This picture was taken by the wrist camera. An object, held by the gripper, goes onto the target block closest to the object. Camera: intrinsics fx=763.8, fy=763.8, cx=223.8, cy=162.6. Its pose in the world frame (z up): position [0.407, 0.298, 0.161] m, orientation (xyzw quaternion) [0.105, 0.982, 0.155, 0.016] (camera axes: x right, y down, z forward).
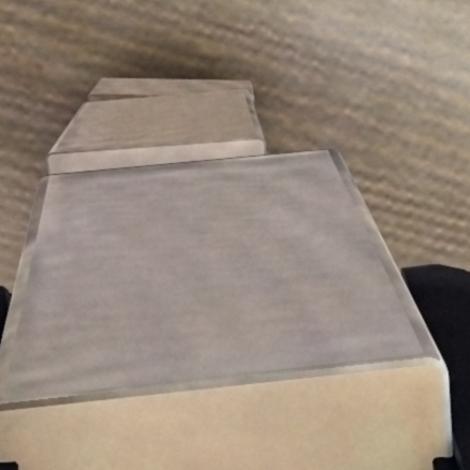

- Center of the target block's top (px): (165, 241)
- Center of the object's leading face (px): (206, 280)
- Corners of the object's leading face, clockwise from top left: (38, 173), (341, 138), (352, 372), (94, 401)
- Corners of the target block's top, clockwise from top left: (44, 153), (266, 136), (277, 323), (72, 337)
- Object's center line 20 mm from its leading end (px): (210, 417)
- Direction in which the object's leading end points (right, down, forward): [-0.04, -0.44, 0.90]
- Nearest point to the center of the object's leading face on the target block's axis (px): (148, 336)
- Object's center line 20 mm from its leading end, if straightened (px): (201, 389)
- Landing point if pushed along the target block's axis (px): (210, 196)

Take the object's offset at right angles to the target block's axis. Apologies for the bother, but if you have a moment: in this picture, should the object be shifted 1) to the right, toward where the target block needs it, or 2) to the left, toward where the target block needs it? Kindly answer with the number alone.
2

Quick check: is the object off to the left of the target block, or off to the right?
It's off to the right.

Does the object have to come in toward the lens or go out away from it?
out

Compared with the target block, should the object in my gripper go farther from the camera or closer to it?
It should go farther from the camera.

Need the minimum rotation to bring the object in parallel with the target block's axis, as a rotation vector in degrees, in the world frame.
[8, 0, 0]

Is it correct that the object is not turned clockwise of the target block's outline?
Yes

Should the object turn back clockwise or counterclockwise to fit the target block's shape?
clockwise

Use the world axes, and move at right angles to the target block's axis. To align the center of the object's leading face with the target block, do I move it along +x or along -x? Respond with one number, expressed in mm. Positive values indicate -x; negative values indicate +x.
-7.8

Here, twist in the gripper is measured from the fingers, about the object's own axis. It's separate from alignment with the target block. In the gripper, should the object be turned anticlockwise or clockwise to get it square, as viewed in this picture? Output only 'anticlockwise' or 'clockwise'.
clockwise

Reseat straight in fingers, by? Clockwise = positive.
+2°

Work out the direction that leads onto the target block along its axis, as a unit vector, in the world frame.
[0.00, 0.00, -1.00]

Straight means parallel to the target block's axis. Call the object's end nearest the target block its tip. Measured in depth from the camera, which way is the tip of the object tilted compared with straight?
Toward the camera

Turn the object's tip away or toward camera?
away

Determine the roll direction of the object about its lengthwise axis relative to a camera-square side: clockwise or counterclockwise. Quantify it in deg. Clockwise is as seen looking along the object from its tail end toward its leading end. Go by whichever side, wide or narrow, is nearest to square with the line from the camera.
Counterclockwise, 6°
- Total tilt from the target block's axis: 8°
